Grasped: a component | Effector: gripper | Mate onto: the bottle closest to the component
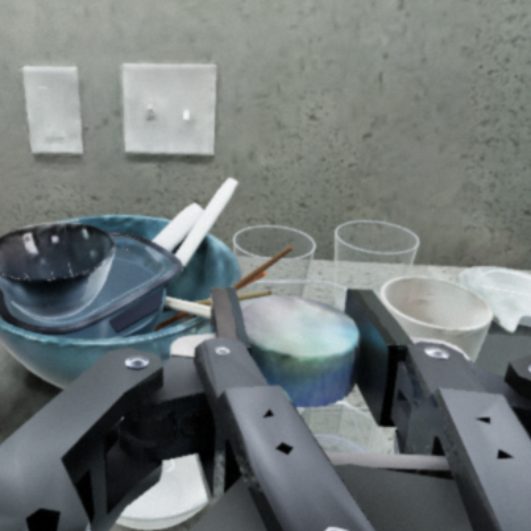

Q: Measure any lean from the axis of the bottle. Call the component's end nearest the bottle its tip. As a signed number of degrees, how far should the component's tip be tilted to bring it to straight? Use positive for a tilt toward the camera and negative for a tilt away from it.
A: -3°

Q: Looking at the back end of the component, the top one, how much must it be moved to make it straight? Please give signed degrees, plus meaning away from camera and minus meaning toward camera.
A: -3°

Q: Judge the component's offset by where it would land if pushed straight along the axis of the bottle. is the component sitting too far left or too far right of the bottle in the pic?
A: too far left

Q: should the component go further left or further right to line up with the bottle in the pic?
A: further right

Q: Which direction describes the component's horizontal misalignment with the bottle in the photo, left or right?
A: Left

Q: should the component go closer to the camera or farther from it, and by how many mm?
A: closer to the camera, 2.2 mm

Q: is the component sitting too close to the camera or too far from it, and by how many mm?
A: too far from the camera, 2.2 mm

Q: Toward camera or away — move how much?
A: 2.2 mm toward the camera.
